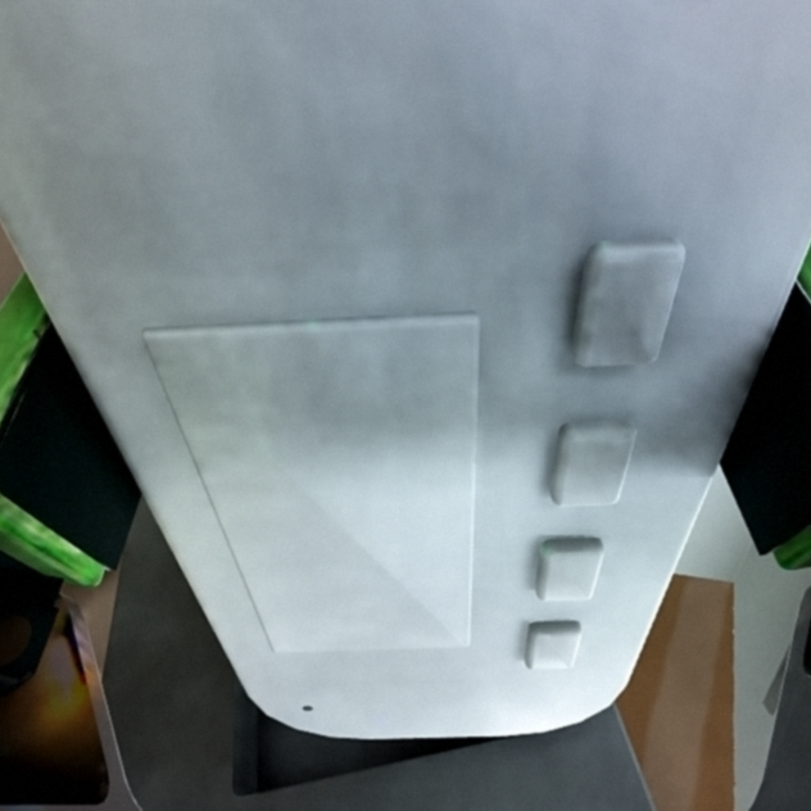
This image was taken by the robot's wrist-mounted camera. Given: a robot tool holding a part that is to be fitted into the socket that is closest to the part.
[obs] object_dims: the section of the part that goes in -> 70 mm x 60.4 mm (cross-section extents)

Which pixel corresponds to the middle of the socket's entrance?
[372, 624]

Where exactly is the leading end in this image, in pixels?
[431, 606]

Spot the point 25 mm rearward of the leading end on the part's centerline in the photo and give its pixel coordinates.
[428, 543]

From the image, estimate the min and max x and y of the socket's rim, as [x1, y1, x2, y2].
[232, 497, 542, 798]

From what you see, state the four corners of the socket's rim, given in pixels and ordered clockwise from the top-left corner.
[238, 540], [474, 497], [542, 730], [232, 798]

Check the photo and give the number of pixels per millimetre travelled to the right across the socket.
3.8

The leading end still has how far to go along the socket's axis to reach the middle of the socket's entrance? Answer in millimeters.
11.5 mm

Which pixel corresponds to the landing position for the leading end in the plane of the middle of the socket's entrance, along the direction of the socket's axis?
[432, 621]

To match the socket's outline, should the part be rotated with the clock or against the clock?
against

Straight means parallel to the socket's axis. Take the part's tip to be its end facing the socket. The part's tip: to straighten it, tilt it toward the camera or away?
Away, by 13°.

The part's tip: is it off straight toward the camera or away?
Toward, by 13°.

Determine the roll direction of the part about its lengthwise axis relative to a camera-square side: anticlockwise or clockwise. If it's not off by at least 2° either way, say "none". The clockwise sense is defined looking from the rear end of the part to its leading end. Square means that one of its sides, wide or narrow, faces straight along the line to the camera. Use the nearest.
none
